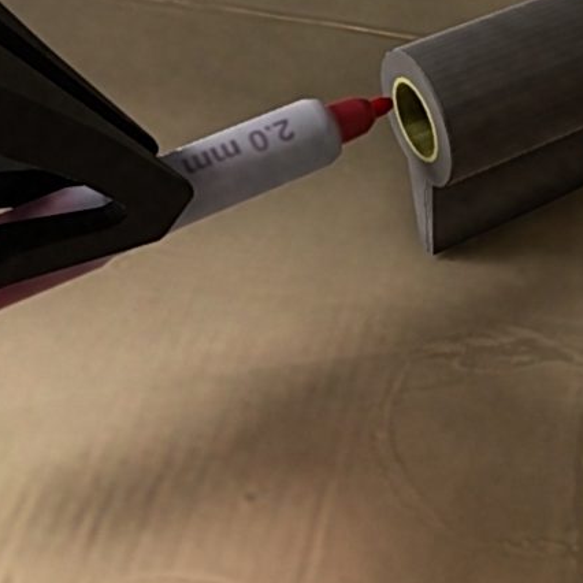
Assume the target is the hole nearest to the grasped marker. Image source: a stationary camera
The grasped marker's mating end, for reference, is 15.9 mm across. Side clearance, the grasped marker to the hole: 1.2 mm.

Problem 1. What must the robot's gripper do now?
Move the grasped marker 5.8 mm down in the image and 4.4 mm closer to the camera. Then guide it straight in.
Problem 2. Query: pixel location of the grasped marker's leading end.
[393, 101]
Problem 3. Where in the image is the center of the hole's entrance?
[414, 120]
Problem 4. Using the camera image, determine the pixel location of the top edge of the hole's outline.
[399, 82]
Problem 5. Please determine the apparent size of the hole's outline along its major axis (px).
80 px
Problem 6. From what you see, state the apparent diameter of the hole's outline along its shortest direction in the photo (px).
28 px
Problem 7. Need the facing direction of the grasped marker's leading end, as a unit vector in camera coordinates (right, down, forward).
[0.86, -0.39, 0.34]
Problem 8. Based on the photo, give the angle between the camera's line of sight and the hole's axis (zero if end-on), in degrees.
70 degrees
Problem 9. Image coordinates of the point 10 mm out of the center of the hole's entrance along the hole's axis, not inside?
[375, 135]
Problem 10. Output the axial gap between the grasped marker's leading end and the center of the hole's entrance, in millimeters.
1.6 mm
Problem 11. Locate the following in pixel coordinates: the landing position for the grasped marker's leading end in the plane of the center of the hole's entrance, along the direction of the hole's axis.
[399, 99]
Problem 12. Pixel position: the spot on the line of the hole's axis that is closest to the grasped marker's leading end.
[408, 122]
